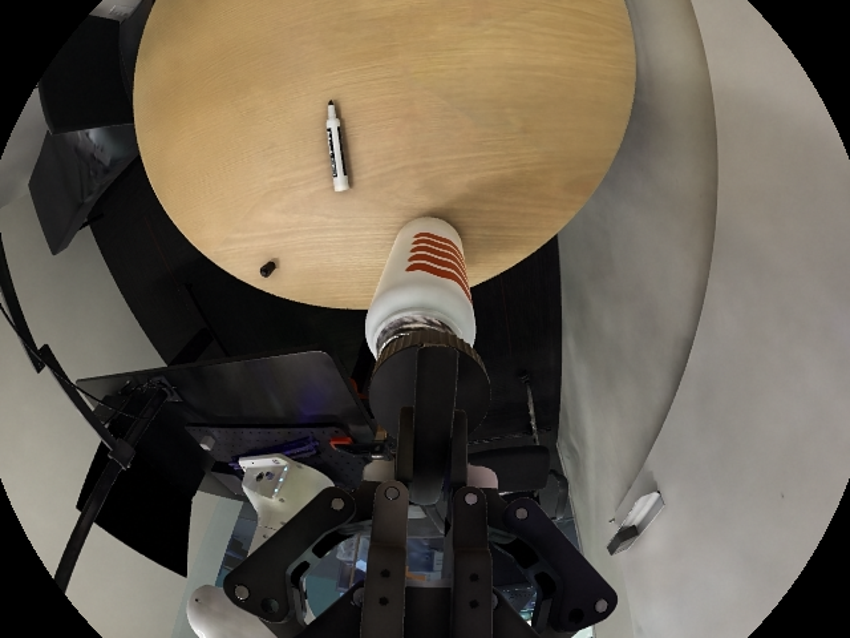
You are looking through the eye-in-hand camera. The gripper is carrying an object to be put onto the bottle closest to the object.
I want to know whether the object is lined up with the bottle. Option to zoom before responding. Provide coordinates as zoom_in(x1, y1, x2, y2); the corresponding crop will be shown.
zoom_in(270, 250, 580, 560)
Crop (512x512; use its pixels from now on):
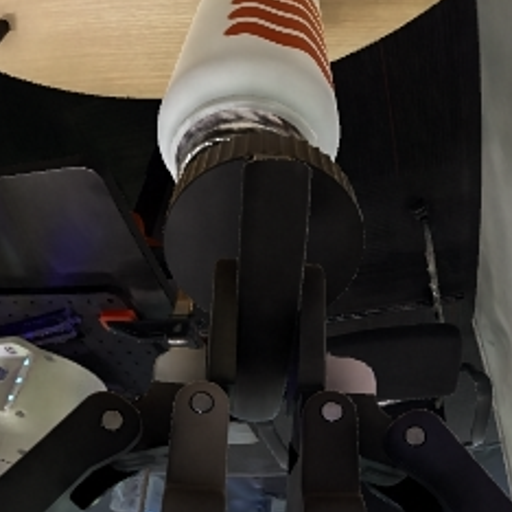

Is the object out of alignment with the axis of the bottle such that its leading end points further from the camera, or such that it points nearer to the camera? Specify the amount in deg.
Further, 17°

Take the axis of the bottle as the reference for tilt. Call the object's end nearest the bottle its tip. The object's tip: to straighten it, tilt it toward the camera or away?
Toward, by 17°.

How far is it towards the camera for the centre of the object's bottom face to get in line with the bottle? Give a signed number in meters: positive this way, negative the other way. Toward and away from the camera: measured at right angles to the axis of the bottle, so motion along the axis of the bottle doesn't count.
-0.0145
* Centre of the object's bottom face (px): [263, 220]
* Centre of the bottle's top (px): [242, 189]
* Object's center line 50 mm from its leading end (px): [264, 303]
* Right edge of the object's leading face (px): [356, 225]
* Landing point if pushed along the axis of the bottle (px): [266, 165]
